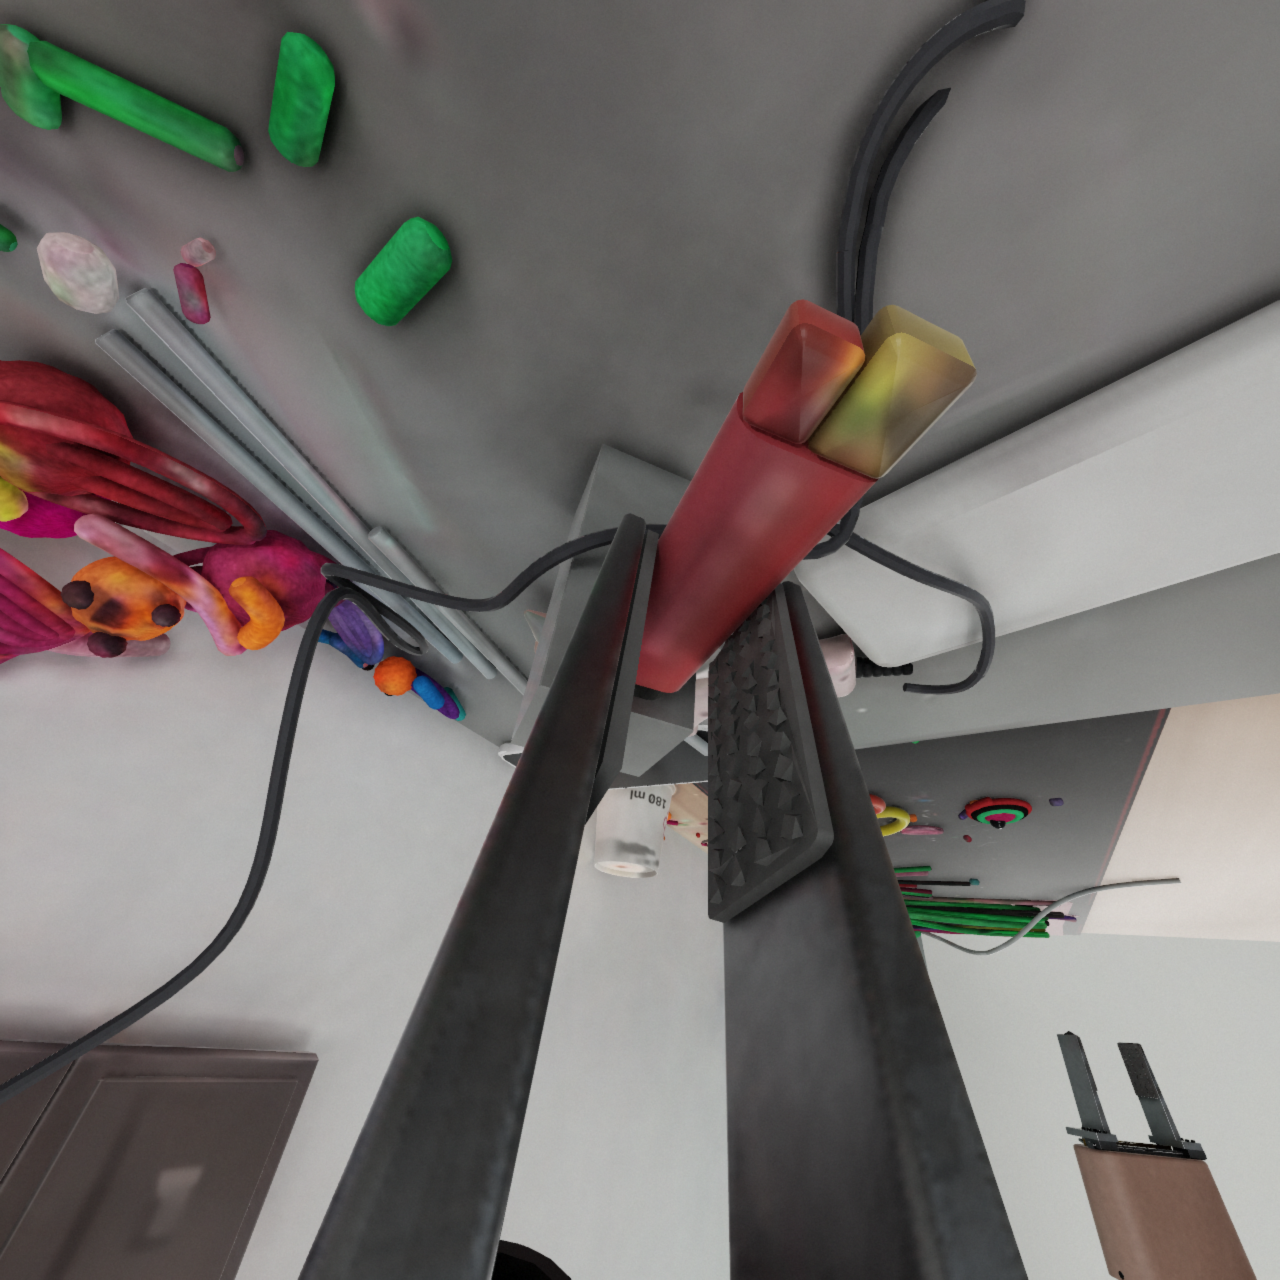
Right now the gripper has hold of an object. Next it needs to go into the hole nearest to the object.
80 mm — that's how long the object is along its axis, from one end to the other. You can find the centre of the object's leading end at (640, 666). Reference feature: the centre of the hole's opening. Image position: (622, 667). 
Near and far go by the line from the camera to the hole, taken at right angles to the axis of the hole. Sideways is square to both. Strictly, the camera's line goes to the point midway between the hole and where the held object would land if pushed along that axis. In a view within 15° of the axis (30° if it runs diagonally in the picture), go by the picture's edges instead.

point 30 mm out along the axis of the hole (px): (676, 592)
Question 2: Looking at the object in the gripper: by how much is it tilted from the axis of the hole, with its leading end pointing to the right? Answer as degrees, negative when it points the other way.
1
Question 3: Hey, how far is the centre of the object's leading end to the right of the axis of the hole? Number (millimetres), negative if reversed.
3.4
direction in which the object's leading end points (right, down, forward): [-0.33, 0.49, 0.80]
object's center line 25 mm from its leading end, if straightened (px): (689, 604)
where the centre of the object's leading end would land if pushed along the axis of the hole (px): (633, 675)
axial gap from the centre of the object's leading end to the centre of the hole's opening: 4.5 mm
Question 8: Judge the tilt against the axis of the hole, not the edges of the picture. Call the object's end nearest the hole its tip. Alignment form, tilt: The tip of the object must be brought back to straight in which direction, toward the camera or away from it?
The tip must be brought back 3° toward the camera.
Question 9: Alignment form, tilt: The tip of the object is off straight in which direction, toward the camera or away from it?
The tip is off straight by 3° away from the camera.
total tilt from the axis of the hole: 4°
